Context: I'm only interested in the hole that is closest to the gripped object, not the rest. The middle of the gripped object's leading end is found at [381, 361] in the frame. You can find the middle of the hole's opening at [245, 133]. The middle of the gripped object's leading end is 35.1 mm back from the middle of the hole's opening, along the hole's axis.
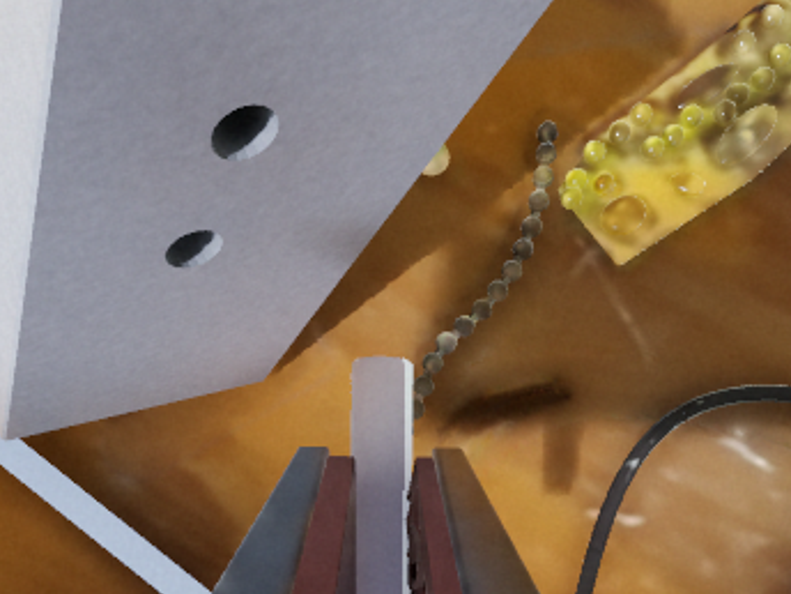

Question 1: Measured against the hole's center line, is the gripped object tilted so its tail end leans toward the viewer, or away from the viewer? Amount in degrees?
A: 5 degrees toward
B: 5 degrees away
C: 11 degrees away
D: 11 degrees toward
B
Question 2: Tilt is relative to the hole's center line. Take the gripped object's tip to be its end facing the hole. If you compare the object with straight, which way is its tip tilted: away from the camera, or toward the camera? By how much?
Toward the camera, 5 degrees
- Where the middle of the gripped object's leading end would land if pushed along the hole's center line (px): [251, 104]
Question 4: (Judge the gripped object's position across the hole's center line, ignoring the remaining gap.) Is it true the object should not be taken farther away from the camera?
No
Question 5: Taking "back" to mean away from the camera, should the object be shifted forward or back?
back
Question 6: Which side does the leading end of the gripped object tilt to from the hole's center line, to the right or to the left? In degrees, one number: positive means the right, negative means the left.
28
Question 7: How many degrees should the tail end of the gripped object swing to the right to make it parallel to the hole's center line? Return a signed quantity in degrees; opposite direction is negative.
28
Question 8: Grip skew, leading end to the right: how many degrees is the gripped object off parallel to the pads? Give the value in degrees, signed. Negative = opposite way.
0
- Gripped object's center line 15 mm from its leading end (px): [381, 488]
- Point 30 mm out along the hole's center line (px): [350, 341]
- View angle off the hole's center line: 55 degrees
